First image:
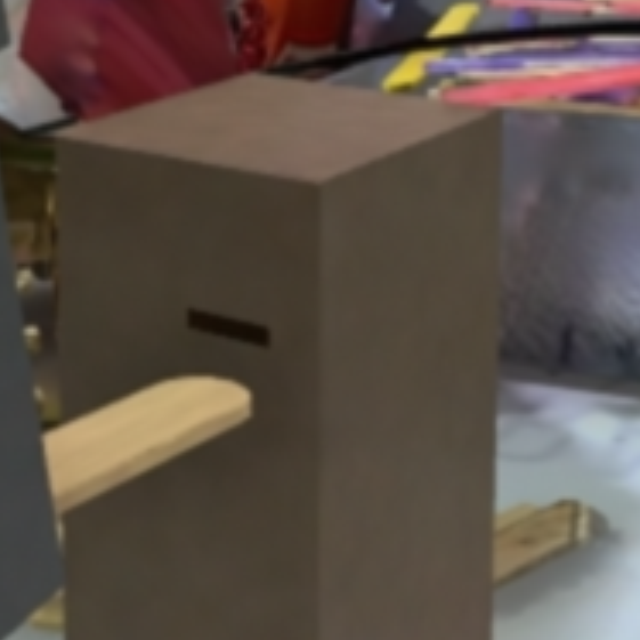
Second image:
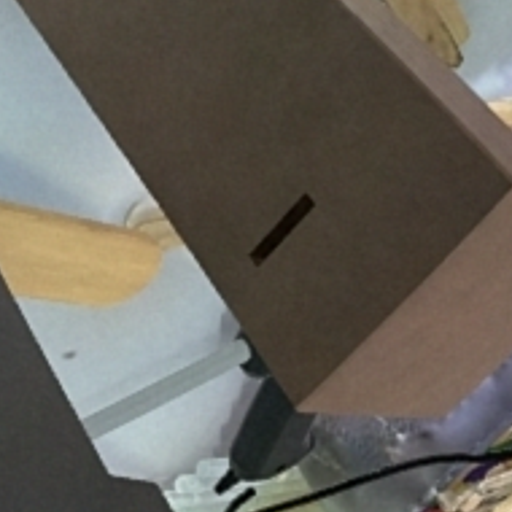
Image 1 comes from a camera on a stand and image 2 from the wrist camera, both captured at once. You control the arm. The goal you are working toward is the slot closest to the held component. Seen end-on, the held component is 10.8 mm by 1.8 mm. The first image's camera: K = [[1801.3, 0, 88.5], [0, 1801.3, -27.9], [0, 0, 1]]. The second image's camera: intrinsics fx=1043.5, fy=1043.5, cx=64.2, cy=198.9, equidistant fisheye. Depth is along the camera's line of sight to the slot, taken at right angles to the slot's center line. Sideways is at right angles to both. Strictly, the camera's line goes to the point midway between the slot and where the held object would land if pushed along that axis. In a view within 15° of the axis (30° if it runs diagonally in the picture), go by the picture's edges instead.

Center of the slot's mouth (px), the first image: [227, 327]
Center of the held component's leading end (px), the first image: [228, 387]
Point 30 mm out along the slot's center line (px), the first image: [60, 408]
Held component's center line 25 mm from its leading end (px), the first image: [77, 459]
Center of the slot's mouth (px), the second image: [281, 230]
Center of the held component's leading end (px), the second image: [149, 275]
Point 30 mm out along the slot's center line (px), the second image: [123, 182]
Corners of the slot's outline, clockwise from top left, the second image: [305, 191], [316, 204], [257, 268], [248, 255]
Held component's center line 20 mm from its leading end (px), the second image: [28, 254]
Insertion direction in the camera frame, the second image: [0.71, 0.19, 0.68]
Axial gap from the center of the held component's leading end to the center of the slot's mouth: 16 mm
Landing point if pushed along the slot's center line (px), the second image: [228, 291]
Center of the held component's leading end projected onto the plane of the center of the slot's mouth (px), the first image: [309, 345]
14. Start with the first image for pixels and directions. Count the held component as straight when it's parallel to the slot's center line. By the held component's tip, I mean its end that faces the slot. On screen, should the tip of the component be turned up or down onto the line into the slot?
up
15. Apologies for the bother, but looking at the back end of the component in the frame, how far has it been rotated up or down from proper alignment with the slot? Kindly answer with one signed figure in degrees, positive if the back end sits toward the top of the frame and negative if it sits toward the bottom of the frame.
+1.6°
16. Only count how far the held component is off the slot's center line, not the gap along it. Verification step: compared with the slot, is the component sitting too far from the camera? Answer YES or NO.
NO
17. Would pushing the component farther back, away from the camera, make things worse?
No
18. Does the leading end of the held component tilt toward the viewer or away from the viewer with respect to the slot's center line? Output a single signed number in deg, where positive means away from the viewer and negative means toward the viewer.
1.3
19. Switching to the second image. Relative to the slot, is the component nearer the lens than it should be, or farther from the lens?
Farther
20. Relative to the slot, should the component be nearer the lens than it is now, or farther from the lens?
Nearer
